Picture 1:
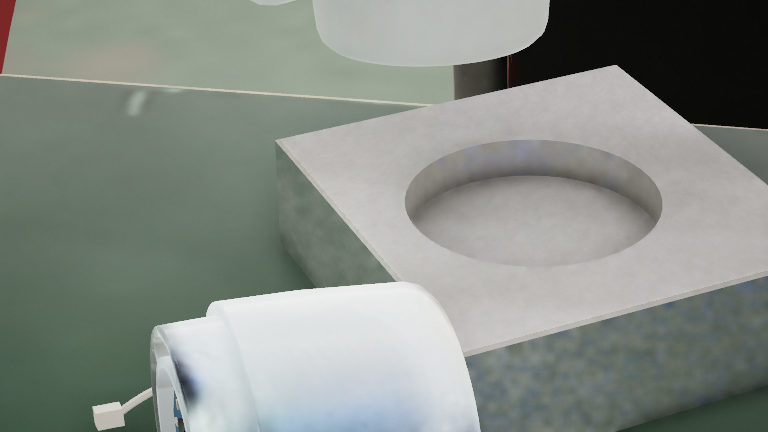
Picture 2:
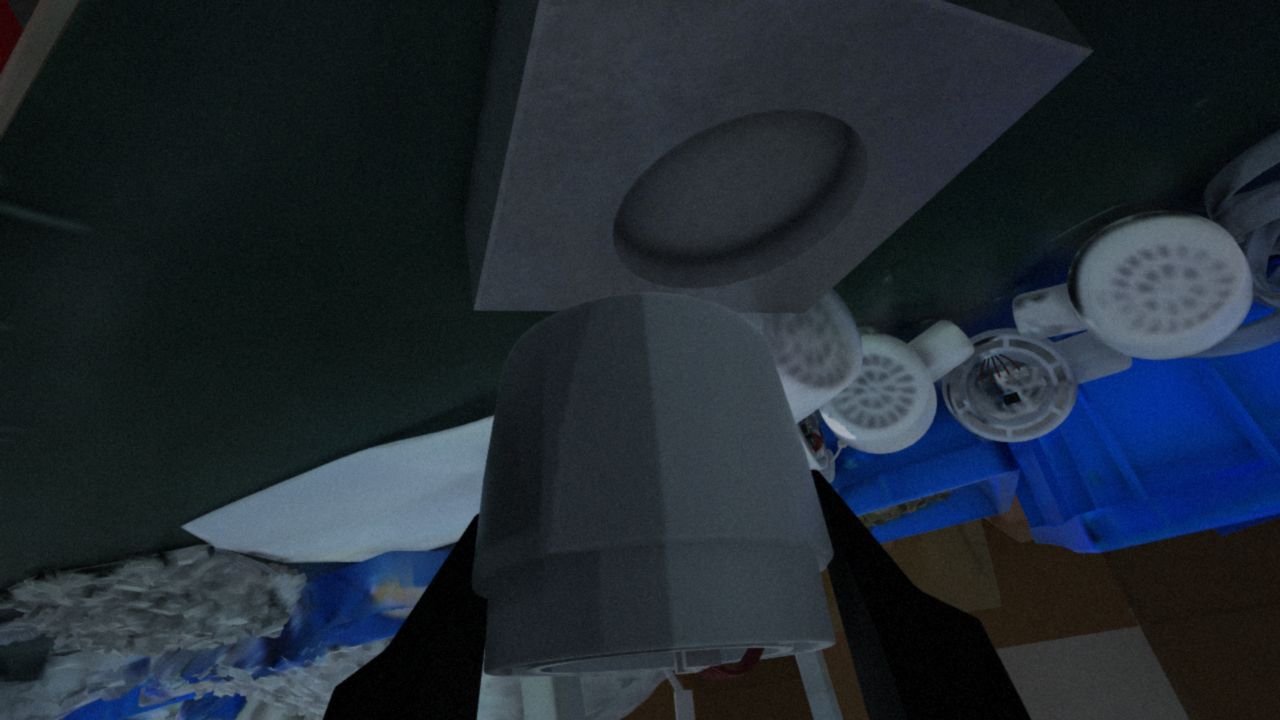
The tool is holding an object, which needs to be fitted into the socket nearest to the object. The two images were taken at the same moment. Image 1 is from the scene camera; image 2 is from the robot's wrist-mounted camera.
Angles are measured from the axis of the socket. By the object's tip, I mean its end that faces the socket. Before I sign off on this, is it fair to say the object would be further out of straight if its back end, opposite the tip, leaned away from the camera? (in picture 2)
No

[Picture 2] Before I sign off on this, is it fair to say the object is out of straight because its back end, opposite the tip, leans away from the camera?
No

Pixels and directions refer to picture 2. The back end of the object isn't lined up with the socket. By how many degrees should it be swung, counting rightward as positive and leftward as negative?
+6.3°

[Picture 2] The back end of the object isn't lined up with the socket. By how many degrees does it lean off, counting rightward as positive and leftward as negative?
-6.3°

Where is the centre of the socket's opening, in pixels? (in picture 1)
(533, 199)

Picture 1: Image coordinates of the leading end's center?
(432, 39)

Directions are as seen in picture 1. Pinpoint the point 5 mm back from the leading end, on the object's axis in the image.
(432, 19)

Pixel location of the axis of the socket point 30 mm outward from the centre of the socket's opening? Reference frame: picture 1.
(535, 85)

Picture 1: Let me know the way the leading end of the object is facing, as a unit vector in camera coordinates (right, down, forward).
[0.04, 0.94, 0.35]

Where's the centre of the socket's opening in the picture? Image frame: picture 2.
(738, 216)

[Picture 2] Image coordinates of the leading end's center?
(636, 363)

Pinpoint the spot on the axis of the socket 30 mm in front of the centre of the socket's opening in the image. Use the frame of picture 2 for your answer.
(778, 325)

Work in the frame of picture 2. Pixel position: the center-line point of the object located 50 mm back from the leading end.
(657, 624)

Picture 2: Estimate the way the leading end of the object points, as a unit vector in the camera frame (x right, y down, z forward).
[-0.07, -0.85, 0.51]

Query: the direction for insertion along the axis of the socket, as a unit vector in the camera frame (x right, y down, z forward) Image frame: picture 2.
[-0.21, -0.89, 0.41]

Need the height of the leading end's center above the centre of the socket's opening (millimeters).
32 mm

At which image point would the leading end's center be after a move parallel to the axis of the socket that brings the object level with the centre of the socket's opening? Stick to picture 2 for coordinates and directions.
(608, 241)

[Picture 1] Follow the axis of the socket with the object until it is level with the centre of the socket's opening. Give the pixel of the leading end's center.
(433, 157)
